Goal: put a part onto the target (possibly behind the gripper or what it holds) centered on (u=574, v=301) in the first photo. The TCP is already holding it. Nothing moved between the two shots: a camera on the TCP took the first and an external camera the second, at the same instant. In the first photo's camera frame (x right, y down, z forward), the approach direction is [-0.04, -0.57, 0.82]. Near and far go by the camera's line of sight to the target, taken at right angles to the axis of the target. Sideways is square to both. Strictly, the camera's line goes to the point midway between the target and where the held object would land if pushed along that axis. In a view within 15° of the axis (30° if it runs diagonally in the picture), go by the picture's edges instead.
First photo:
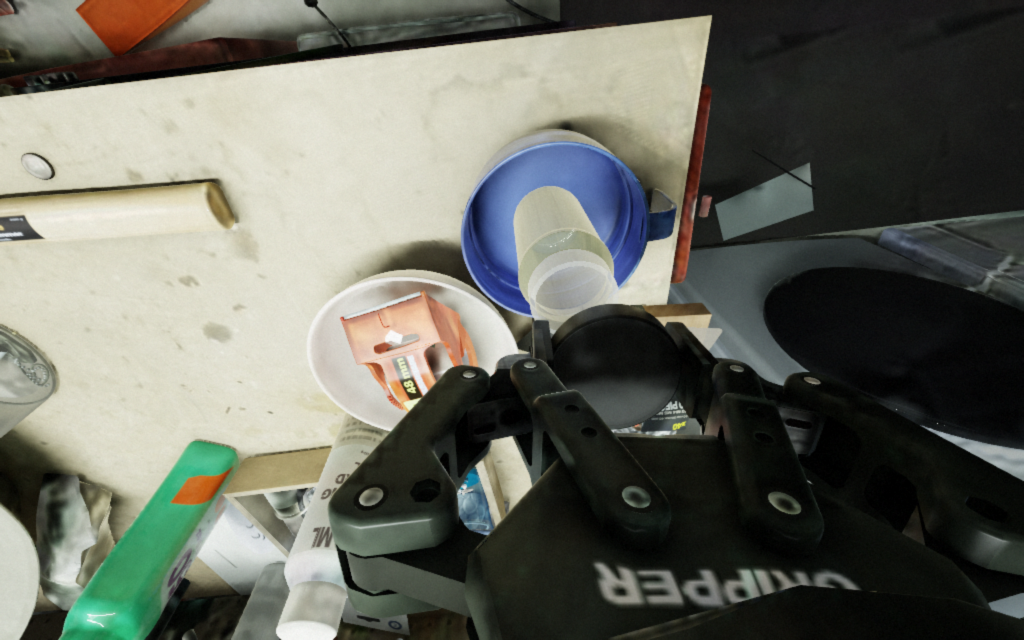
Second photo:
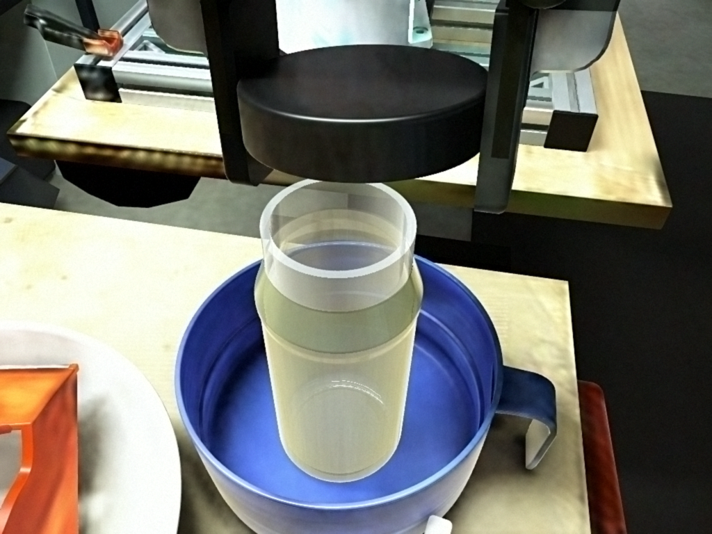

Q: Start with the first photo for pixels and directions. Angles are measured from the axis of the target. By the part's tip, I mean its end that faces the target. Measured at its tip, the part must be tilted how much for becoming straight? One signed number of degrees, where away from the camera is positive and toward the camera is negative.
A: -11°

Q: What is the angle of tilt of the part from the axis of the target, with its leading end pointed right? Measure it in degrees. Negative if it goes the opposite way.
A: 1

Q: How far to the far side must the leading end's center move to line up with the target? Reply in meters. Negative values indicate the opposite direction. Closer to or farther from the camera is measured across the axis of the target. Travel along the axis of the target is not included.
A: -0.010

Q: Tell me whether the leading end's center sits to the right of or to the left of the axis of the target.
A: right

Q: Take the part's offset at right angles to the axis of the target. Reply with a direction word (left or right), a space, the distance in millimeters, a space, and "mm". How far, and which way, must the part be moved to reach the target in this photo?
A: left 5 mm
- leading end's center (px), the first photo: [608, 361]
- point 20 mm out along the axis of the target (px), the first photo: [582, 327]
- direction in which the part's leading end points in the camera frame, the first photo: [0.05, -0.41, 0.91]
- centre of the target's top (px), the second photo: [338, 221]
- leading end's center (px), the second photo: [365, 130]
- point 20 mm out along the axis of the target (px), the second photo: [337, 156]
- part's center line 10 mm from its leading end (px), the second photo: [364, 82]
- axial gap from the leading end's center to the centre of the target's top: 0.033 m
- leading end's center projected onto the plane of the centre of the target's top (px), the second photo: [361, 247]
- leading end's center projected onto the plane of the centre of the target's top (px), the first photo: [590, 314]

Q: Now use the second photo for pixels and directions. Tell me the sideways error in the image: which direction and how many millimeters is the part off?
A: Right, 6 mm

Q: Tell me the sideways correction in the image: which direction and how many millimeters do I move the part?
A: Left, 6 mm
